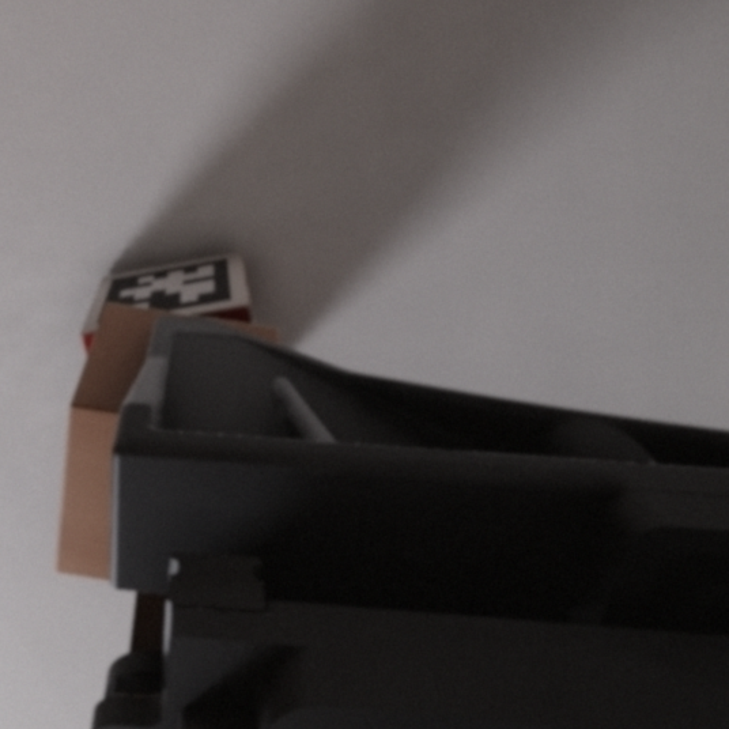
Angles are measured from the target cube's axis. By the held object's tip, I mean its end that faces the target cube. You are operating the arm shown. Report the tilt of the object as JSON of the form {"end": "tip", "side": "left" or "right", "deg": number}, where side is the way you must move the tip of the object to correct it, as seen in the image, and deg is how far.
{"end": "tip", "side": "left", "deg": 2}
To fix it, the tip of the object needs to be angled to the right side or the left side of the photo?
It needs to be angled to the left side.
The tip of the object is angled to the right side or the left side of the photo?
It is angled to the right side.
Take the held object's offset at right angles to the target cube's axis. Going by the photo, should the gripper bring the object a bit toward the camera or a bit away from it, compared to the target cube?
A bit away from the camera, 4 mm.
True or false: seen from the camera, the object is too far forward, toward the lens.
True
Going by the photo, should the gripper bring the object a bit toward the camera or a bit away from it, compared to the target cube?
A bit away from the camera, 4 mm.
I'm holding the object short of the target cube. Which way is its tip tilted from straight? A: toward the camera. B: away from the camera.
A
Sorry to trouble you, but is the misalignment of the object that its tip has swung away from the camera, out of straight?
No
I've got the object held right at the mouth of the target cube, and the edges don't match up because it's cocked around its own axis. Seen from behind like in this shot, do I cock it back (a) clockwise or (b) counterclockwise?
b
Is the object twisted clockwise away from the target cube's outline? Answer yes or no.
Yes
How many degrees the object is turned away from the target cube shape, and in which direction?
20° clockwise
